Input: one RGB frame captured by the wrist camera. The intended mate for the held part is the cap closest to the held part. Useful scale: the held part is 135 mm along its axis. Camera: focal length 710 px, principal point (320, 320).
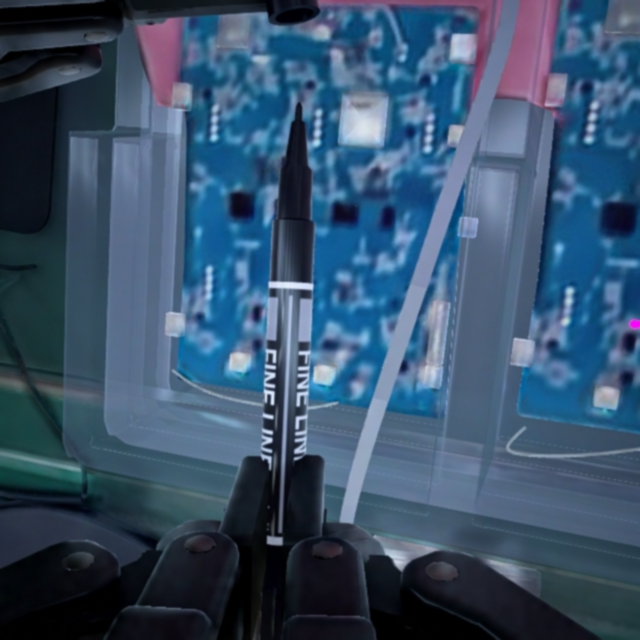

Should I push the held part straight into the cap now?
Not yet. Swing the held part's back end 12° right and 4° to the far side, pivoting on its leading end. Move the held part 0.0019 m right and 0.0087 m to the near side. Then slide it straight in.
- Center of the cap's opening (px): (294, 15)
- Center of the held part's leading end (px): (299, 102)
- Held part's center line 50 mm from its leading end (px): (288, 327)
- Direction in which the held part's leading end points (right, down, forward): [0.05, -1.00, -0.02]
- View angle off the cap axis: 71°
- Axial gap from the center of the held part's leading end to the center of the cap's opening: 0.0157 m
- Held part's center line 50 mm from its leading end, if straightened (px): (335, 324)
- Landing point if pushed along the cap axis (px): (287, 30)
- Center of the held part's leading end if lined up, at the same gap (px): (306, 91)
